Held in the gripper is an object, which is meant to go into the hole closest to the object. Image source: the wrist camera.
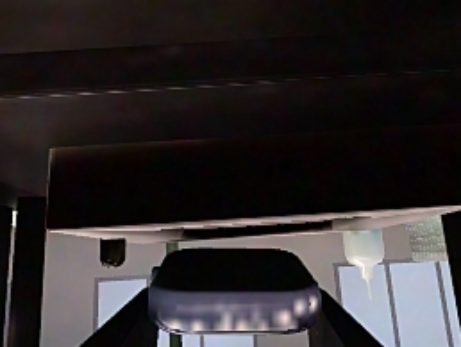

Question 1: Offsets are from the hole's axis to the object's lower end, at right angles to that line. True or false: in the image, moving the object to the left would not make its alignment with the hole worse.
False
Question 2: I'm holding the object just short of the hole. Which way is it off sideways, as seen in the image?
Left.
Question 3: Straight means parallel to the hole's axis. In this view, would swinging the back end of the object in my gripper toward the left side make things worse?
Yes
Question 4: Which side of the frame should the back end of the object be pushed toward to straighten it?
Right
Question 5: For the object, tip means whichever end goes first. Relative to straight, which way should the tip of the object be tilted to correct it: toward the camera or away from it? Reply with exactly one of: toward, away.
away
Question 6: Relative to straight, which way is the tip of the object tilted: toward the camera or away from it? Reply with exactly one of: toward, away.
toward
